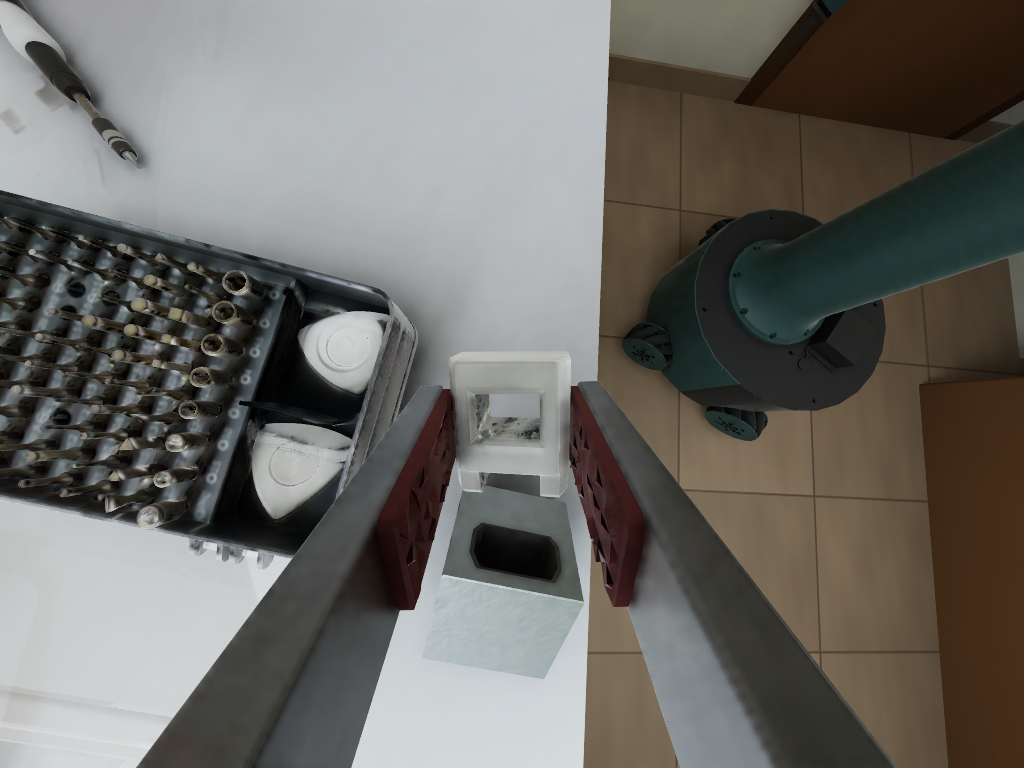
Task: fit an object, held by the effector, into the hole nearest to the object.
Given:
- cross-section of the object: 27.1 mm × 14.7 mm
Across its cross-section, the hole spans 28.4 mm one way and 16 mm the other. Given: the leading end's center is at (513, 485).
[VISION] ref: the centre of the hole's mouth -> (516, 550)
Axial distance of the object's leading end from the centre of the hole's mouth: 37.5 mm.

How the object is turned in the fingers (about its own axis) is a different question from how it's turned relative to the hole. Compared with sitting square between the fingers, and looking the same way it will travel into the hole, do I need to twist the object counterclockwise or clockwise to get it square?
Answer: counterclockwise
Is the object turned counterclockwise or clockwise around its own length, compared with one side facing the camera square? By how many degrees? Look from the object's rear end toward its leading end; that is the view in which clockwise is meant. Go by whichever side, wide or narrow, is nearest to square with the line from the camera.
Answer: Clockwise, 9°
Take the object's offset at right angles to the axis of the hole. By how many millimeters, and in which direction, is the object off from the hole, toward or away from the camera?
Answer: 15 mm toward the camera
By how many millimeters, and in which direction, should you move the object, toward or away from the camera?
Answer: 15 mm away from the camera
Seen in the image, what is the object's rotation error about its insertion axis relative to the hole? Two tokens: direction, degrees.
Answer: clockwise 8
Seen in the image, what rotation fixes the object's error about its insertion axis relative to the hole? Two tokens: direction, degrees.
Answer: anticlockwise 8
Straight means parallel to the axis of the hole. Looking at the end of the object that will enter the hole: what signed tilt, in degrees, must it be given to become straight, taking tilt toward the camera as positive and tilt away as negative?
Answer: -5°
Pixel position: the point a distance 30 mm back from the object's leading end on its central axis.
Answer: (509, 368)
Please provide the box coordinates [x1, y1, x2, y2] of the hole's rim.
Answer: [473, 525, 557, 579]
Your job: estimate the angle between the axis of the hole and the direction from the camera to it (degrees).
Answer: 41°
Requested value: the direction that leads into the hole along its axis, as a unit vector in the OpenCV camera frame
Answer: [-0.24, 0.89, 0.38]
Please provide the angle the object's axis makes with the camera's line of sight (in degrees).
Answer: 58°
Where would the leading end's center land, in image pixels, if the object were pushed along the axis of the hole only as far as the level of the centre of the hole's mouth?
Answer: (482, 581)
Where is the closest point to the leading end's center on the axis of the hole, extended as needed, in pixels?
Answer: (548, 462)
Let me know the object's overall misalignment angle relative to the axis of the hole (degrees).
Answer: 18°
